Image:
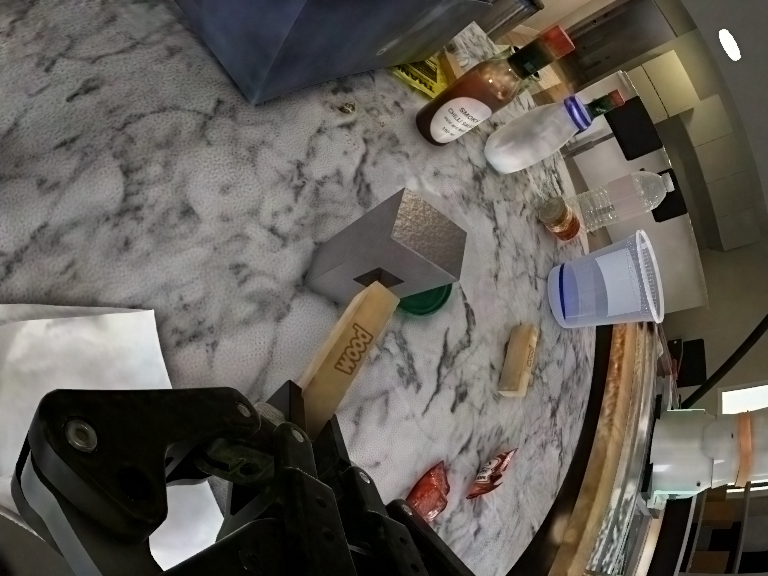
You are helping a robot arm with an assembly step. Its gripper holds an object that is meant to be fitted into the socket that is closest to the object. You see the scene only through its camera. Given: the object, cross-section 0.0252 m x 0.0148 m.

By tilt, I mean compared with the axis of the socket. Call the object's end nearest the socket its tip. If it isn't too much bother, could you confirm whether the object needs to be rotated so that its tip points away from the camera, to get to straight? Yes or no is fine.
No

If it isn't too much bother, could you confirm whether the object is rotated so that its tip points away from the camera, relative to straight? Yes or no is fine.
Yes

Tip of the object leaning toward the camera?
No

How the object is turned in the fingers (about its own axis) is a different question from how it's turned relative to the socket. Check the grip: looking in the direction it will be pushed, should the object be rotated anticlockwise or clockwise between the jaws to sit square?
It should be rotated clockwise between the jaws.

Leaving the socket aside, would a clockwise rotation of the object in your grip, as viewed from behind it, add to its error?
No

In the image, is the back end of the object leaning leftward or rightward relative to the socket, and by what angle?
Leftward, 14°

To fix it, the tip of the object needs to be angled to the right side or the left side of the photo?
It needs to be angled to the left side.

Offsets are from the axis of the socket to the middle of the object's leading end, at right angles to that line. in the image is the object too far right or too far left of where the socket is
too far right

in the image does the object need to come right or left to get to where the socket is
left

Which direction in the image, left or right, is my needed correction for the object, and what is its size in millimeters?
Left, 2.1 mm

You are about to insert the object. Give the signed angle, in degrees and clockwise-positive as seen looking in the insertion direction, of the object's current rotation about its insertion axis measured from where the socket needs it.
-9°

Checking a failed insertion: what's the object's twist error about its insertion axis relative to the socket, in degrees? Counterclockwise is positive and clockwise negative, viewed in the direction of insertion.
9°

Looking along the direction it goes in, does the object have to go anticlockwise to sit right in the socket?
No

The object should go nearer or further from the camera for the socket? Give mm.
Further, 15.0 mm.
